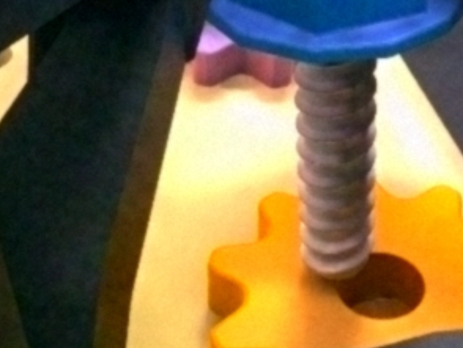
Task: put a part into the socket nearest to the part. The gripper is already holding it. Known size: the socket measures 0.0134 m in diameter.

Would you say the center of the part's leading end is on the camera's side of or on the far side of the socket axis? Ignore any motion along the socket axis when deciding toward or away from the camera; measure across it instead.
far side

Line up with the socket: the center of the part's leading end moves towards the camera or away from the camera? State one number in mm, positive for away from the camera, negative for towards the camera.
-2

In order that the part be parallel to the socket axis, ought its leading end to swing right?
no
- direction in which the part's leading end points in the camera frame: [-0.03, 0.86, 0.51]
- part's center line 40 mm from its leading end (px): (334, 31)

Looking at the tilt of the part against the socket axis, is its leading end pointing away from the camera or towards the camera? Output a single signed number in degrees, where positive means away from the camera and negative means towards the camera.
0
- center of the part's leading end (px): (337, 253)
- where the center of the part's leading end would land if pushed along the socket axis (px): (335, 269)
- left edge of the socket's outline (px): (336, 280)
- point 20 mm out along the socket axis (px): (392, 183)
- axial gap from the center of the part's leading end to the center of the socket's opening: 3 mm

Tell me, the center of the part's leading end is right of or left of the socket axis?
left

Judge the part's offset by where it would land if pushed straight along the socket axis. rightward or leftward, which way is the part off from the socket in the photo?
leftward
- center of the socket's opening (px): (380, 284)
